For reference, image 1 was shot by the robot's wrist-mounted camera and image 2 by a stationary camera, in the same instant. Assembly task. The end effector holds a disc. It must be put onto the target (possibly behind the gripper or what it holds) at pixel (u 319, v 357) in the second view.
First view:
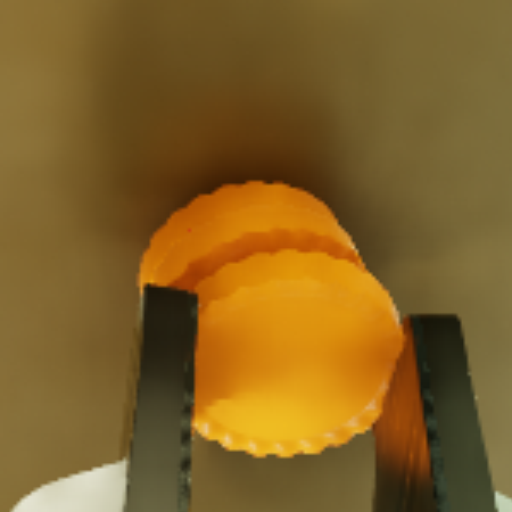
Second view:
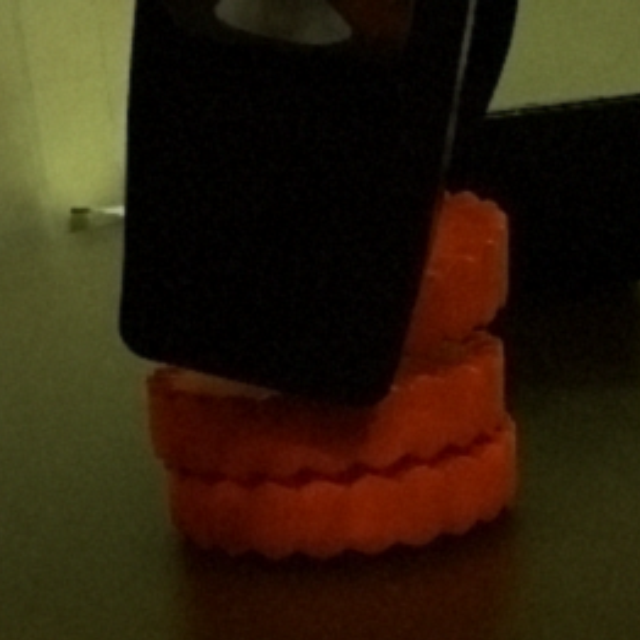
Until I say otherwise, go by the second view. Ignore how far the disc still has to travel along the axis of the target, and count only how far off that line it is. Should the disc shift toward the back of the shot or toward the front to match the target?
Toward the front

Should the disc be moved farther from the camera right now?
No

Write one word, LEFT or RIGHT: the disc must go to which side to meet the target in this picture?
LEFT

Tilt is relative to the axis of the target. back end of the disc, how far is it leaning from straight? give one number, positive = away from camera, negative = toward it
-10°
